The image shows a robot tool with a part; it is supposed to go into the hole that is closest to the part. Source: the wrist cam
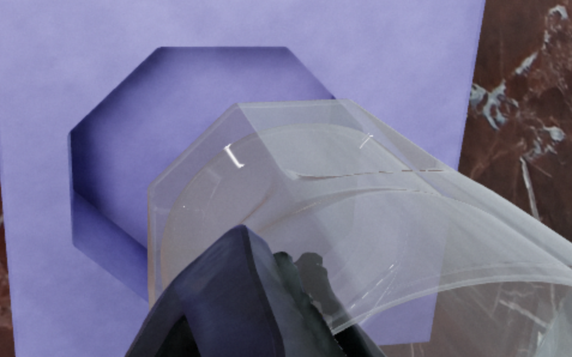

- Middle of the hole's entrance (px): (218, 185)
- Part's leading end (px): (282, 225)
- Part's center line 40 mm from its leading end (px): (338, 324)
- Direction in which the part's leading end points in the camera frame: [-0.26, -0.42, 0.87]
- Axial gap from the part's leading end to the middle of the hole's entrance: 18.5 mm
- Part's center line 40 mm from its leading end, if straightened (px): (325, 328)
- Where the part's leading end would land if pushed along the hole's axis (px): (267, 188)

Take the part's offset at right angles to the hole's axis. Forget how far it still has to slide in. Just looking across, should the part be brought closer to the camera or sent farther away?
closer

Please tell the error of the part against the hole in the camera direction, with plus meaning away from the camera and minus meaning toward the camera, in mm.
+5.4 mm

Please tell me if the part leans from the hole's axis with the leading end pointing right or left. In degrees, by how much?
Left, 4°

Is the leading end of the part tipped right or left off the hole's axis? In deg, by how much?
Left, 4°
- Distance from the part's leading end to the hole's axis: 12.1 mm
